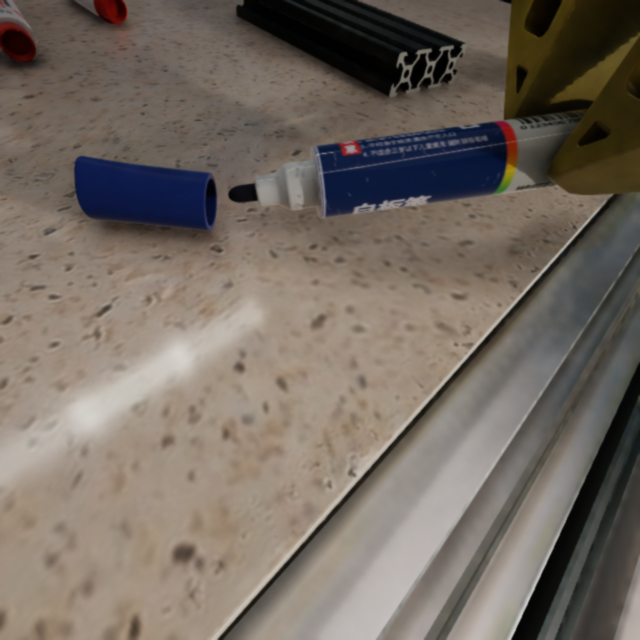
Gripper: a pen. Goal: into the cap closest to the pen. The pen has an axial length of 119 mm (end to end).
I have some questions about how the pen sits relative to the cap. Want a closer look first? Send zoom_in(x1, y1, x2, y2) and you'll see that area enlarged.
zoom_in(160, 70, 360, 270)
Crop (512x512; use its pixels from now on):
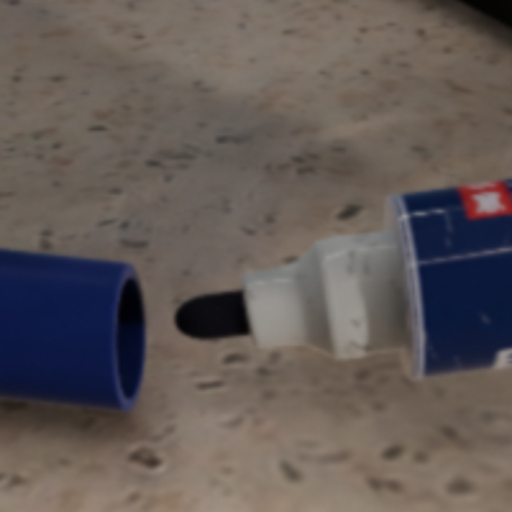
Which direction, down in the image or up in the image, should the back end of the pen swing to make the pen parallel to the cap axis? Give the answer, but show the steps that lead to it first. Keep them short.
Leading end at [174, 322]
30 mm back along its center line: [455, 283]
If it were straight, that would be at [457, 352]
The difference has a component of 68.9 px up in the image
At about 9.88 px/mm, that's 68.9 / 9.88 = 7.0 mm
Its back end leans asin(7.0 / 30) = 13° that way, so its leading end points down in the image
So: down
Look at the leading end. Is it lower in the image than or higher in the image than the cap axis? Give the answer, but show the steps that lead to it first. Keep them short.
Leading end at [174, 322], cap at [130, 339]
Gap along the axis ≈ 5.3 mm
Pushed straight in, it lands at [122, 316]
Its miss has a component of 22.3 px up in the image
Scale that way ≈ 9.85 px/mm
Offset = 22.3 / 9.85 = 2.3 mm
So: higher
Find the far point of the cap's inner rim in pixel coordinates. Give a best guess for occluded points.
[143, 340]
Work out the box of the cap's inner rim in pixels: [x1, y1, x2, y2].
[116, 278, 143, 398]
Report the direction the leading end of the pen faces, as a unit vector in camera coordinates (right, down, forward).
[-0.99, 0.16, -0.07]
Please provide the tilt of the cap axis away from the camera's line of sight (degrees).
77
